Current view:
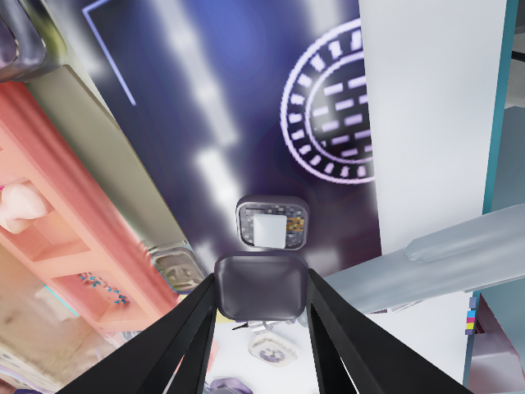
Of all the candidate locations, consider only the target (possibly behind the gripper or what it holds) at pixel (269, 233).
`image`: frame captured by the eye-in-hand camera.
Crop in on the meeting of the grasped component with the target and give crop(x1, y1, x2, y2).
crop(160, 180, 330, 350)
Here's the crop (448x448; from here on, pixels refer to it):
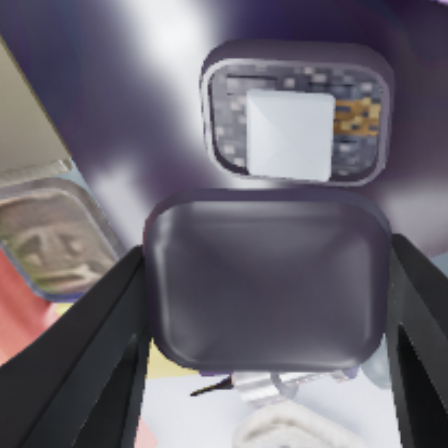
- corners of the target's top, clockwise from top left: [244, 95], [335, 101], [330, 184], [246, 176]
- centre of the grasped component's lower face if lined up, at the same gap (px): [266, 279]
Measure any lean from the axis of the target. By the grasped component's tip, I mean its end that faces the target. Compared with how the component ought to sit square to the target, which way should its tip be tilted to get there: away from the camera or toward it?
Toward it
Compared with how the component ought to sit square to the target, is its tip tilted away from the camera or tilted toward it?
Away from the camera
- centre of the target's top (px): [288, 141]
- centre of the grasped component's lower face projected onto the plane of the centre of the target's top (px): [289, 139]
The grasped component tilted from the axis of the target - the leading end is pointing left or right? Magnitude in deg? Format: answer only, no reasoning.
5 deg left
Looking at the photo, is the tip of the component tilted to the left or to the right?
To the left.
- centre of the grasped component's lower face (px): [267, 278]
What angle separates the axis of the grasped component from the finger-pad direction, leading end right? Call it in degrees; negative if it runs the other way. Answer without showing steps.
0
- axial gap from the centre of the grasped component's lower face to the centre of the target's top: 38.7 mm
